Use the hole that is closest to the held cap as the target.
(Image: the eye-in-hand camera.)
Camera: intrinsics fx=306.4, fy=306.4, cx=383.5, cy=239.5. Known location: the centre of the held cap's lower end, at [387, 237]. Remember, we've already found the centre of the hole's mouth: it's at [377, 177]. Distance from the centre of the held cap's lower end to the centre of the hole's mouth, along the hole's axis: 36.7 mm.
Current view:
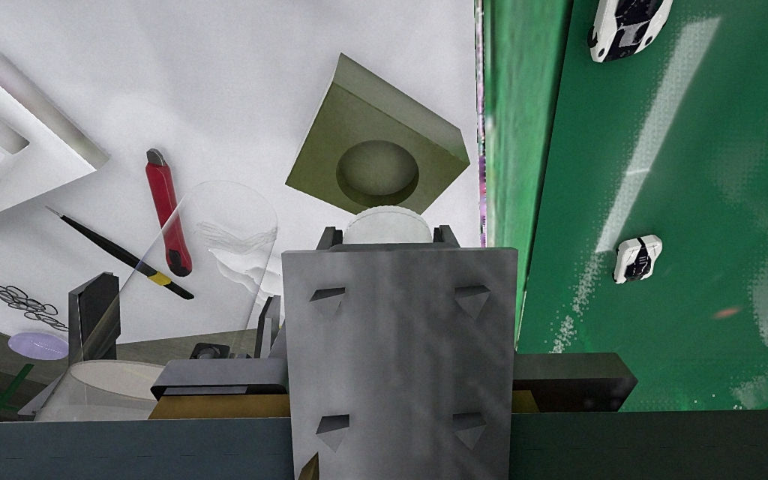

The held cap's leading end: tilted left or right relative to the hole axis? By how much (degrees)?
left, 1°
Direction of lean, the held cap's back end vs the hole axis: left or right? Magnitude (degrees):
right, 1°
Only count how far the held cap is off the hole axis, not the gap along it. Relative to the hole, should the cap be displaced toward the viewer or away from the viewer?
Toward the viewer
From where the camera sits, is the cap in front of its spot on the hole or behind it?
behind
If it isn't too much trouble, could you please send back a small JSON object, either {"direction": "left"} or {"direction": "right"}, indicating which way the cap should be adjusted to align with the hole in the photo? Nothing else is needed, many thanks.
{"direction": "left"}
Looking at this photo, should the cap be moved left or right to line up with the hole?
It should be moved left.
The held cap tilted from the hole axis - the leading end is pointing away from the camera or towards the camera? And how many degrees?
away, 1°
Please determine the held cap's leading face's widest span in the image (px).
87 px
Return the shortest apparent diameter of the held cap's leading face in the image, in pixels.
59 px
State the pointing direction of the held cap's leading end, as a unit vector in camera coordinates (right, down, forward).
[-0.01, -0.74, 0.67]
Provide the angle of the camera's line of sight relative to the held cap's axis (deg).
47°
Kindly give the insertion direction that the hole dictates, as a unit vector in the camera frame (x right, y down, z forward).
[0.01, -0.75, 0.66]
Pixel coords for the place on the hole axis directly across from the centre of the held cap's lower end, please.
[375, 229]
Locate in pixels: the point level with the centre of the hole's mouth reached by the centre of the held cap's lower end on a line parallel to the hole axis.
[387, 185]
